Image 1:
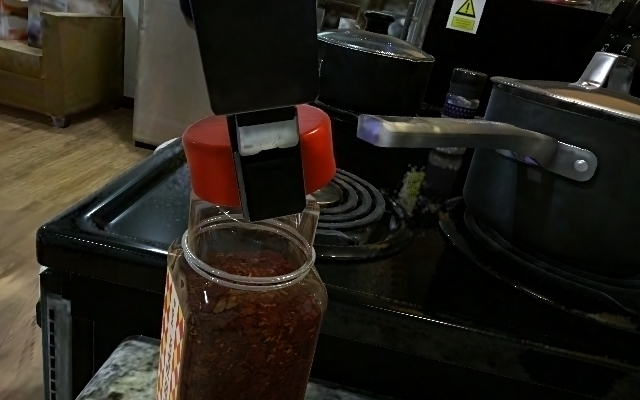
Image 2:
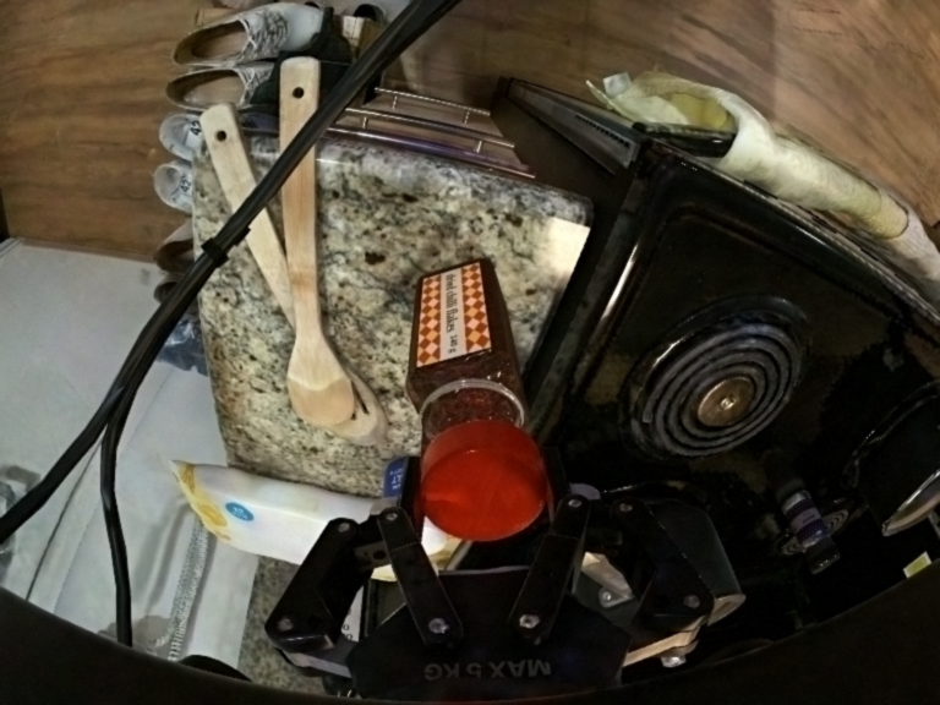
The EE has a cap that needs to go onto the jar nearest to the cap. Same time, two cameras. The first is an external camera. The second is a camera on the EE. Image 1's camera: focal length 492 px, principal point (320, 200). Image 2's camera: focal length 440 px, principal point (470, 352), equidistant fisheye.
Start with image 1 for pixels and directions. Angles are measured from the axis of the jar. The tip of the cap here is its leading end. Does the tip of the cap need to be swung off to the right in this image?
No.
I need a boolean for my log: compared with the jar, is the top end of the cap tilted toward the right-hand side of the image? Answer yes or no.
no
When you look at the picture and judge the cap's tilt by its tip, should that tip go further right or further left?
The tip should go further left.
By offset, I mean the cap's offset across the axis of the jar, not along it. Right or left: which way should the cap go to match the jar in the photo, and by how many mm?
Left, 2 mm
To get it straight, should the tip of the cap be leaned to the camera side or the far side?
Lean it 3° to the camera side.
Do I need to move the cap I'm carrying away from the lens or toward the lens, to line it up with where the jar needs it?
I need to move it toward the lens.
